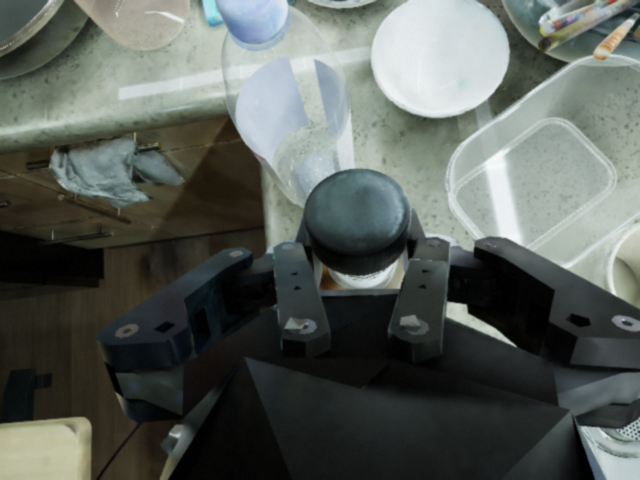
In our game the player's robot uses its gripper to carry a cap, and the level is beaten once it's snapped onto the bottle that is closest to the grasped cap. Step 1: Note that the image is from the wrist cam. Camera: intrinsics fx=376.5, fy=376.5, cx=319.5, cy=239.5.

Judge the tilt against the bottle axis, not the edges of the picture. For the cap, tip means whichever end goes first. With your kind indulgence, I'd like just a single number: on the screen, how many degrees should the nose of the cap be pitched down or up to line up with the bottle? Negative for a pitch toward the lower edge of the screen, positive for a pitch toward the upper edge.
+21.6°
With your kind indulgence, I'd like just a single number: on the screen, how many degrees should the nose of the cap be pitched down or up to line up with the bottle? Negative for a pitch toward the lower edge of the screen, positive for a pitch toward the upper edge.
+21.6°
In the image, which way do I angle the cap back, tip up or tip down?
Tip up
